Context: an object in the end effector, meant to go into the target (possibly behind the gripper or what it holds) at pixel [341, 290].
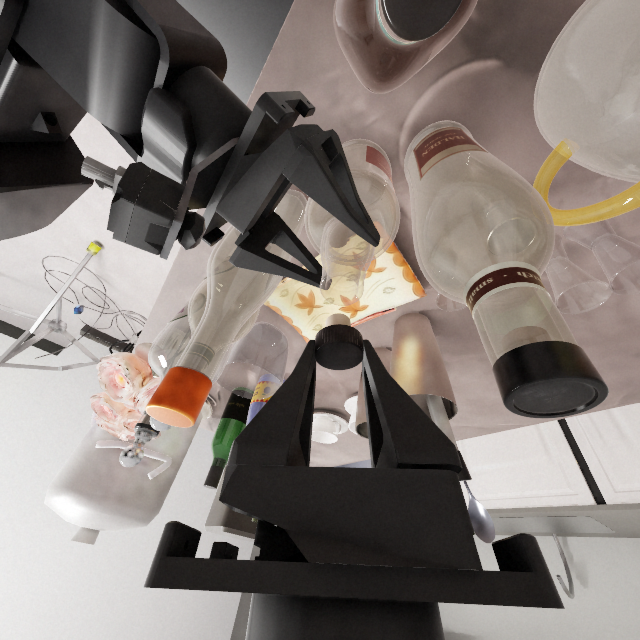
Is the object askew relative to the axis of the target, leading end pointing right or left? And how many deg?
7° left
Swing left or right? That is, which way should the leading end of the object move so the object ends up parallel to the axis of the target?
right
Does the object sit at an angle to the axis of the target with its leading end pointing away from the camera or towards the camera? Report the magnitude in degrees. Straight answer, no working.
1° towards
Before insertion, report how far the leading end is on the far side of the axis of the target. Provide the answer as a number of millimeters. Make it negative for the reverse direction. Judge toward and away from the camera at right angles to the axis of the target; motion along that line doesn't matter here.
+2.8
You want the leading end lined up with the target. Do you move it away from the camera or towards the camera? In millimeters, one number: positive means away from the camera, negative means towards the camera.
-2.8
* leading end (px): [338, 321]
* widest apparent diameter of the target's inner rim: 34 px
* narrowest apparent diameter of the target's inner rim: 26 px
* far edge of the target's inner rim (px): [339, 302]
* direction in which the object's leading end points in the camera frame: [0.03, -0.73, 0.68]
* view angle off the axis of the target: 40°
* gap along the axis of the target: 26.4 mm
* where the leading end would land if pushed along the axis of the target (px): [342, 293]
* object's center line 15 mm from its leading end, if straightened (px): [335, 339]
